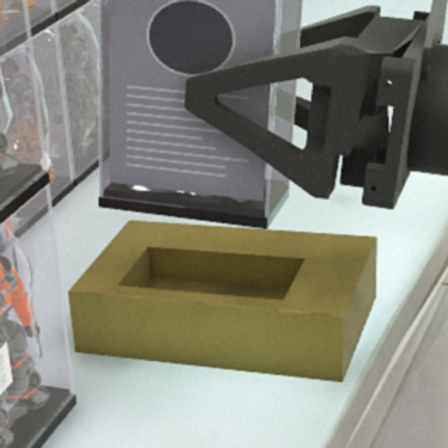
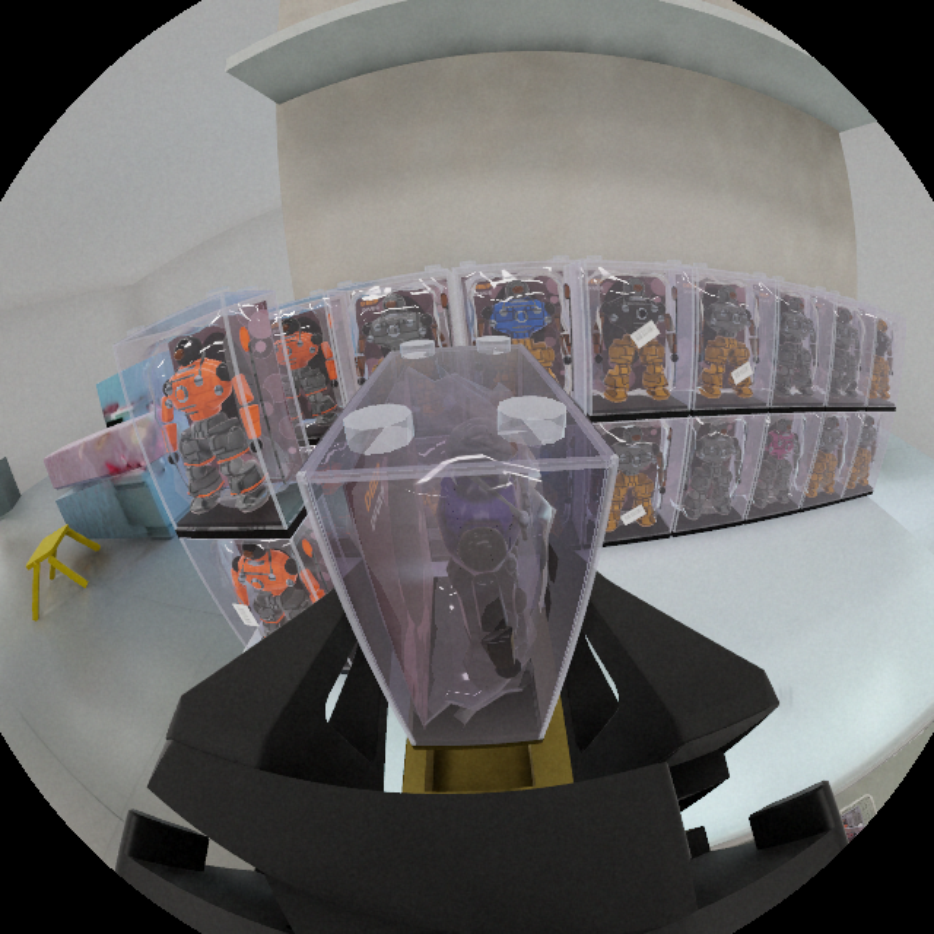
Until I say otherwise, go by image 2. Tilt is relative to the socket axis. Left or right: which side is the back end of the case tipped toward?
Right
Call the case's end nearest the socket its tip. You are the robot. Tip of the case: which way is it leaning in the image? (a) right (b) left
b
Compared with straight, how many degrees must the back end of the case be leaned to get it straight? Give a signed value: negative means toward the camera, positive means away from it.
+5°
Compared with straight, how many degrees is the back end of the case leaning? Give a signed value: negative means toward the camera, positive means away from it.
-5°
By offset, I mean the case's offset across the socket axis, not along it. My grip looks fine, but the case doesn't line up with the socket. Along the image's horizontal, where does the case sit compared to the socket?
To the right of it.
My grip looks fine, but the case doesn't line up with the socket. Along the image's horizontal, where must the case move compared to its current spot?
To the left of it.
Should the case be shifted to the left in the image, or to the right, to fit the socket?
It should be shifted to the left.
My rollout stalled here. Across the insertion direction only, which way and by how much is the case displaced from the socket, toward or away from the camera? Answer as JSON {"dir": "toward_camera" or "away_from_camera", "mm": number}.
{"dir": "away_from_camera", "mm": 7.3}
